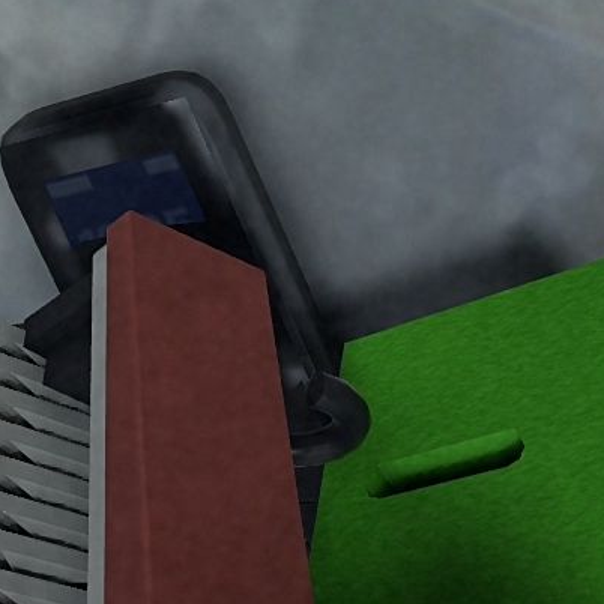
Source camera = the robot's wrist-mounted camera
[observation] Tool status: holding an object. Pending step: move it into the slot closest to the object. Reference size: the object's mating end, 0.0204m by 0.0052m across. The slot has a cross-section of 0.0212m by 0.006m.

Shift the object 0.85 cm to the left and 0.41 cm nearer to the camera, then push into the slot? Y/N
No. That move goes the wrong way. Swing the object's tail end 21° to the right and 8° further from the camera, pivoting on its leading end. Turn it 4° anticlockwise, as seen from its tail end. Move the object 0.85 cm to the right and 0.41 cm nearer to the camera. Then guide it straight in.
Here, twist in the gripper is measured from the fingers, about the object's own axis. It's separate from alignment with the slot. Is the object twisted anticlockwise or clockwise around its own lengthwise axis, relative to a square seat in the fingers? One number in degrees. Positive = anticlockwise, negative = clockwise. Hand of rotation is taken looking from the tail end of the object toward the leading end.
-2
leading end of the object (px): [346, 448]
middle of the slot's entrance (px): [442, 464]
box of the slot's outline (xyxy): [367, 429, 524, 497]
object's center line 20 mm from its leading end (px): [225, 389]
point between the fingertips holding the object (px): [113, 311]
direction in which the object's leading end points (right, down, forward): [0.79, 0.45, 0.43]
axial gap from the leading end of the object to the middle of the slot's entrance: 0.70 cm
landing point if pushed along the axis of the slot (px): [374, 485]
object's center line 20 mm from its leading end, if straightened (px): [264, 335]
